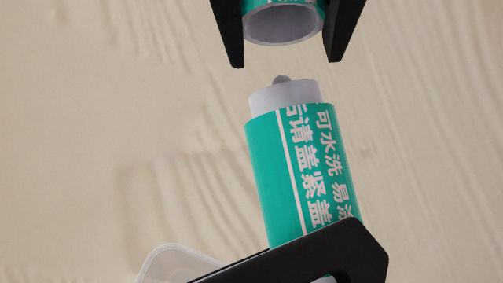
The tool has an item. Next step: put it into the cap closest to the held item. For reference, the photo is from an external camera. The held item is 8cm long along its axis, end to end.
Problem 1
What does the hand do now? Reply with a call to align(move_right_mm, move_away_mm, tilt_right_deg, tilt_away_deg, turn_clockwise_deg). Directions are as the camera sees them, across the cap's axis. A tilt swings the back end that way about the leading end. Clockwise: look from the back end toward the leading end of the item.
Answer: align(2.1, 1.7, -6, -9, 0)
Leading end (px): (280, 75)
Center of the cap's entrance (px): (281, 24)
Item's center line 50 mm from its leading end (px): (321, 256)

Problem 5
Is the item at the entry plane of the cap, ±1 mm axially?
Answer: No
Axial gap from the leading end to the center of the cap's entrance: 16.6 mm
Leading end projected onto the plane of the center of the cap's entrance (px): (274, 22)
